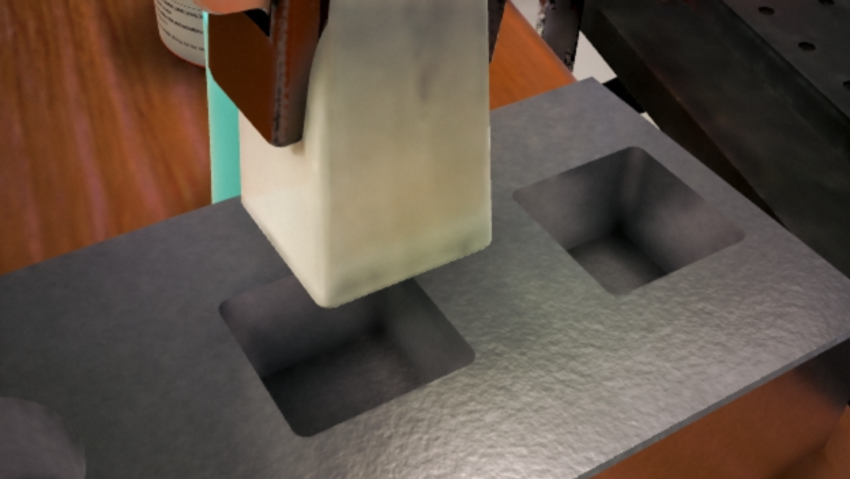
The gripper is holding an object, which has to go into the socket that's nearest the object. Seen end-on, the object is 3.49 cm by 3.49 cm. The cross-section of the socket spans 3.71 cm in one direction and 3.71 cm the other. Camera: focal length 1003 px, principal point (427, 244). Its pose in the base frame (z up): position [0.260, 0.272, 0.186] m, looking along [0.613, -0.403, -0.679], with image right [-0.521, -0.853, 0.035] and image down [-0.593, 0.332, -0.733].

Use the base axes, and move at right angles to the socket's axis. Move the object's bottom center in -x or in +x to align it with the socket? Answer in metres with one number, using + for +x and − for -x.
-0.0068
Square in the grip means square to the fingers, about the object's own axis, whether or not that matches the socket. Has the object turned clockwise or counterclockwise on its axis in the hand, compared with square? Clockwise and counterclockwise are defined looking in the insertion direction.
Clockwise
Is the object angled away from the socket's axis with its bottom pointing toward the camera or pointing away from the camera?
Toward
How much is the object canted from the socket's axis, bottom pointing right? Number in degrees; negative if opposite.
+1
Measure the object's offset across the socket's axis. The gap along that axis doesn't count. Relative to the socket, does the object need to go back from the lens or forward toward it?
Forward toward the lens, 9.8 mm.
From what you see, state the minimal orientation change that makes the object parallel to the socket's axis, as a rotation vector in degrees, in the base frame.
[0, -2, 0]
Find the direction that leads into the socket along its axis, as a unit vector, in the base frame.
[0.00, 0.00, -1.00]
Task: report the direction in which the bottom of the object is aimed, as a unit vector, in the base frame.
[-0.04, 0.01, -1.00]
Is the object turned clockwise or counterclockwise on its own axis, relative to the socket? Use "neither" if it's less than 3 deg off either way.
neither
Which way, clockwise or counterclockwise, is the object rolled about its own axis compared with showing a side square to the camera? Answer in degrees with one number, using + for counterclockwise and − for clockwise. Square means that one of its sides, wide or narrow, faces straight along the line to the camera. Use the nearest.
+28
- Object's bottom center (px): (364, 224)
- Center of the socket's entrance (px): (344, 331)
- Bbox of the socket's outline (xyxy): [214, 240, 481, 442]
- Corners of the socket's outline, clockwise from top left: (214, 304), (382, 240), (481, 359), (299, 442)
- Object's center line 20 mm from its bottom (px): (362, 133)
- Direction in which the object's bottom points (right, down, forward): [-0.02, 0.76, 0.65]
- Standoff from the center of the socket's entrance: 0.0183 m
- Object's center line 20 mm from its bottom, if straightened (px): (363, 136)
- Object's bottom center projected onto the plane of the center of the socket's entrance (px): (365, 293)
